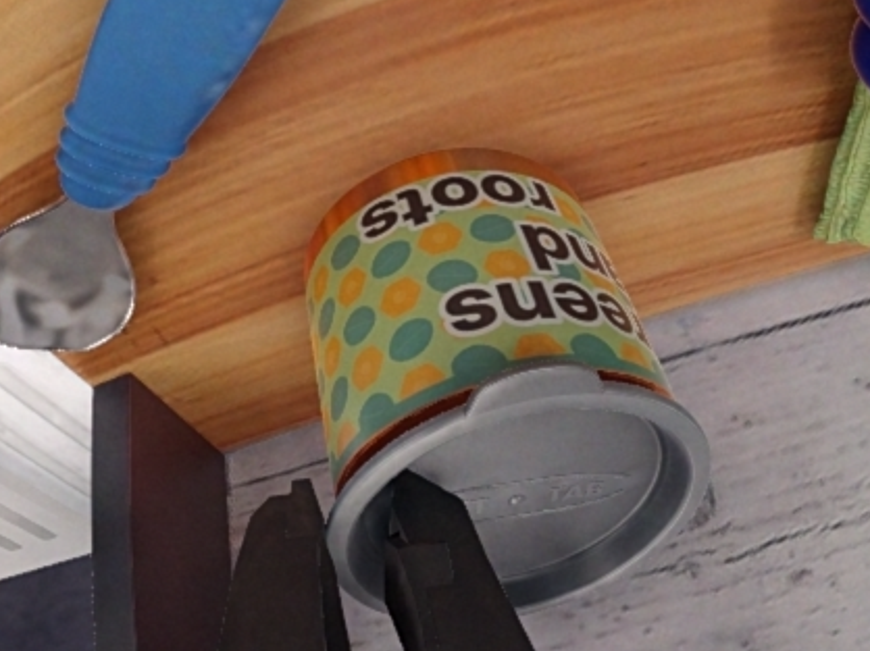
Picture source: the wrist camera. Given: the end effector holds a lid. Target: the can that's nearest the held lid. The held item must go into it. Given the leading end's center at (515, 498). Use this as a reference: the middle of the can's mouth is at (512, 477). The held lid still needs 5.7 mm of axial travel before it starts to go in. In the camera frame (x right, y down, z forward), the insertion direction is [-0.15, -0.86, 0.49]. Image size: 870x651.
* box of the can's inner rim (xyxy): [341, 374, 676, 547]
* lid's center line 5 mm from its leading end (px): (523, 522)
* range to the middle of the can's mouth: 12.8 cm
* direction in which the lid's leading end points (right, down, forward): [-0.14, -0.76, 0.63]
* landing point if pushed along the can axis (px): (508, 468)
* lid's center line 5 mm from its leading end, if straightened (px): (522, 525)
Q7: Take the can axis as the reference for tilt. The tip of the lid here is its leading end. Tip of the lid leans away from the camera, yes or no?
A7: Yes
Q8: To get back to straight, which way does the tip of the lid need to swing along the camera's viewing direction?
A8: Toward the camera
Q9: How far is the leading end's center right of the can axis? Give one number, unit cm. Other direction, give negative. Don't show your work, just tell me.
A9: 0.0
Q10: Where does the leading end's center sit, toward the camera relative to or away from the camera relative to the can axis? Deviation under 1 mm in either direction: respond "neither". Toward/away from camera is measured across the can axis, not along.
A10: toward
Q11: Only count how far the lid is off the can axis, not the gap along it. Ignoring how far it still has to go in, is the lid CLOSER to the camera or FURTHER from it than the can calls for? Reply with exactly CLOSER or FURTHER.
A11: CLOSER
